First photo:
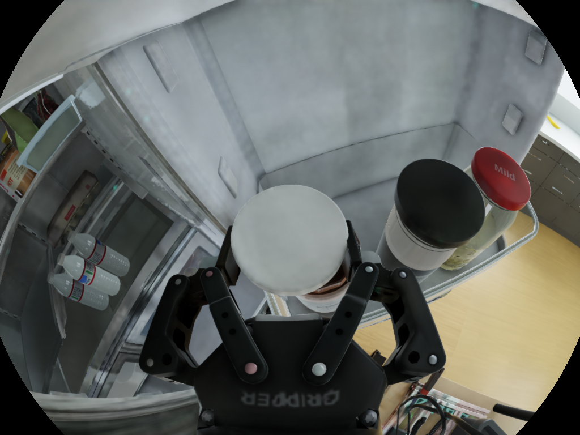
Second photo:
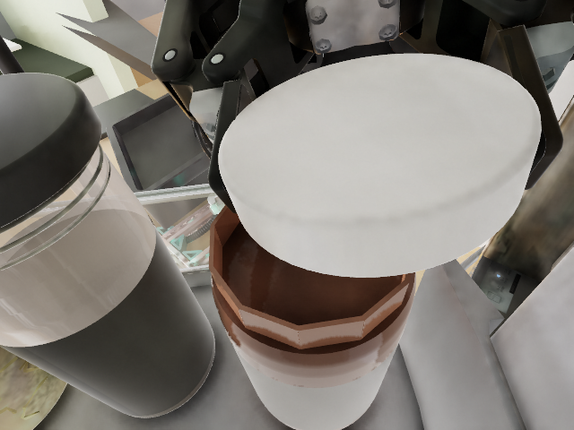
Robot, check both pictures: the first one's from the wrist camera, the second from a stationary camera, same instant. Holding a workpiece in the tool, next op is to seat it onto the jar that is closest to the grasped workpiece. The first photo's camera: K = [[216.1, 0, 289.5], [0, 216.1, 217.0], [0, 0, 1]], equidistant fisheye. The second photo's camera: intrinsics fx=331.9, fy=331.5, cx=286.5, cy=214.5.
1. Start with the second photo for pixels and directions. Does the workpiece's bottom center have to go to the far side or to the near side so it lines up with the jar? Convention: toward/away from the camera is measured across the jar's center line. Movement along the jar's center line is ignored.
Near side

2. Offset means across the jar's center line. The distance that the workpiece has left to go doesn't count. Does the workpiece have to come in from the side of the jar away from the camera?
Yes

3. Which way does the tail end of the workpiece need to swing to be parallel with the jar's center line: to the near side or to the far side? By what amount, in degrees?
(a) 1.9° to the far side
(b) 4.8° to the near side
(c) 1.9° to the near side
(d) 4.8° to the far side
c

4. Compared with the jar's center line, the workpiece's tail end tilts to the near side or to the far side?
Far side

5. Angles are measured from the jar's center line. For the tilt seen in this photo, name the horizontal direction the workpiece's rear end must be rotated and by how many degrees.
Right, 9.0°

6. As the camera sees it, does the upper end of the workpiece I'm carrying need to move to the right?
Yes
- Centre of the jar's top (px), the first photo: (316, 246)
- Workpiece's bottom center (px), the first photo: (290, 241)
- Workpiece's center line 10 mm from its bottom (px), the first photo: (289, 235)
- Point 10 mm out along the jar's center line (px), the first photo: (314, 241)
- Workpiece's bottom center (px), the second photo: (363, 166)
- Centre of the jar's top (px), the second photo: (309, 230)
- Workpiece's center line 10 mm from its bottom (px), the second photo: (361, 135)
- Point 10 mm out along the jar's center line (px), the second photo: (308, 208)
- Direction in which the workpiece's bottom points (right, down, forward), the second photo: [0.23, 0.70, 0.68]
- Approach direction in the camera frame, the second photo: [0.08, 0.68, 0.73]
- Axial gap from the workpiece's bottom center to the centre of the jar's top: 22.8 mm
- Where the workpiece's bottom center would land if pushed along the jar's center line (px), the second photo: (357, 220)
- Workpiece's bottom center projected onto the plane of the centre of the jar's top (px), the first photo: (296, 254)

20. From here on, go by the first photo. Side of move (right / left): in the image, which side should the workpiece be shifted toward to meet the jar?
Right

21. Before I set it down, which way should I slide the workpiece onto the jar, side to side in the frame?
Right
